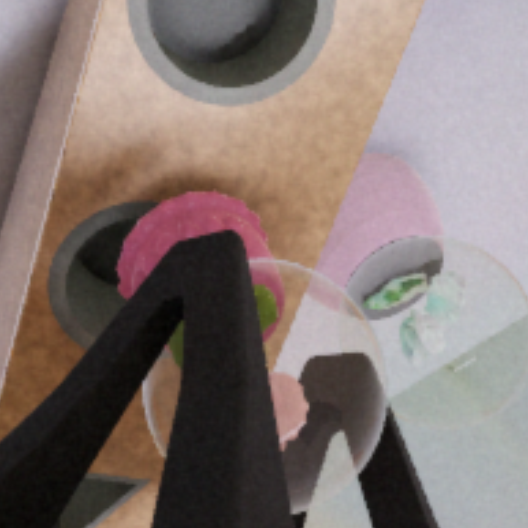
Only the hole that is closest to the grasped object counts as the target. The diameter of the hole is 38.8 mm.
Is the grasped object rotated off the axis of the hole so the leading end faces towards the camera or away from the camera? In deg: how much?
7° towards

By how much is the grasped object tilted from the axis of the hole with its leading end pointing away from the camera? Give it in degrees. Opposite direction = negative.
-7

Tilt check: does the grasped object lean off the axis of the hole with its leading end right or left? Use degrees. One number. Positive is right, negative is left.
-10

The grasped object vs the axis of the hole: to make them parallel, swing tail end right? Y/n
no

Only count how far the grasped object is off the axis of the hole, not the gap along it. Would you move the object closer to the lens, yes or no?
No

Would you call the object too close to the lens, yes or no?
Yes
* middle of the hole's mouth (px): (142, 285)
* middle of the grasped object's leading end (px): (191, 256)
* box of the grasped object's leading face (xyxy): [115, 188, 261, 319]
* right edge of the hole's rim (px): (216, 271)
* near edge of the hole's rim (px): (129, 218)
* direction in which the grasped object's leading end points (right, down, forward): [-0.34, -0.43, 0.84]
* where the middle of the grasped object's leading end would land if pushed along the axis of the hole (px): (187, 243)
